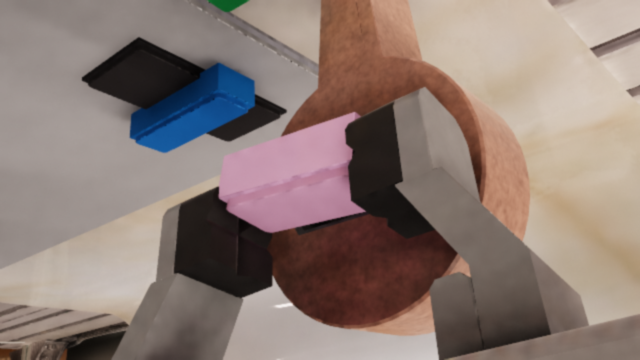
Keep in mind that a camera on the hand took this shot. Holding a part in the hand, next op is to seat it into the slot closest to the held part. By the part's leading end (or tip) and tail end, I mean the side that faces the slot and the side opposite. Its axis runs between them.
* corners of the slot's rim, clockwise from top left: x=297, y=179, x=418, y=133, x=425, y=193, x=299, y=232

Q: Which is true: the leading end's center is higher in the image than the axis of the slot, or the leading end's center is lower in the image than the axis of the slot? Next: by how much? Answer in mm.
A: 4.0 mm lower

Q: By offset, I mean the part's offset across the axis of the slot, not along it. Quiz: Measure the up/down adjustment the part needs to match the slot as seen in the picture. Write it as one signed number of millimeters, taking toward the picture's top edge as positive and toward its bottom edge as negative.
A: +4.0 mm
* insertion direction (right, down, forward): [0.65, 0.25, 0.71]

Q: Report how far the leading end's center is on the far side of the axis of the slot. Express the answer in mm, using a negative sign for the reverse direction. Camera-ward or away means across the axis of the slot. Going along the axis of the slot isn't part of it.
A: -3.0

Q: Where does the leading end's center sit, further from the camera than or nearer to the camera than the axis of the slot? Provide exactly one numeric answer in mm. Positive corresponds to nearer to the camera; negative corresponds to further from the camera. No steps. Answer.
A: 3.0
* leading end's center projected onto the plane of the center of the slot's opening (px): x=359, y=207
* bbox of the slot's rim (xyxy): [297, 133, 425, 232]
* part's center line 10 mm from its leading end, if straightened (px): x=297, y=184

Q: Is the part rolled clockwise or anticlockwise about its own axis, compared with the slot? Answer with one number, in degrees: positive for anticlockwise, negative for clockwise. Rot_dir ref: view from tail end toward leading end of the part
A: -2

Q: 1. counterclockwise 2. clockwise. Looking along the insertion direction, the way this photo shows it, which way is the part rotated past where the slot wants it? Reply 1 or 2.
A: 2
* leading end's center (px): x=331, y=196

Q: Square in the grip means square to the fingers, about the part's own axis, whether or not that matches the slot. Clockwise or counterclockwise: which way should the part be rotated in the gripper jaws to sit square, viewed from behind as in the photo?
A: Counterclockwise

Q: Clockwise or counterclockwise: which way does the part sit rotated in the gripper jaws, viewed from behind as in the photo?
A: Clockwise
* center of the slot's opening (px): x=355, y=185
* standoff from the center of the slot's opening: 9.2 mm

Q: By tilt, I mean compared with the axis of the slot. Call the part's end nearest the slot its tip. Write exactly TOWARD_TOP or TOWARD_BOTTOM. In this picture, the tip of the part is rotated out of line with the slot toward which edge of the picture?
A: TOWARD_BOTTOM

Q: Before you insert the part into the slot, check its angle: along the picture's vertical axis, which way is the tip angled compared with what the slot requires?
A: Down
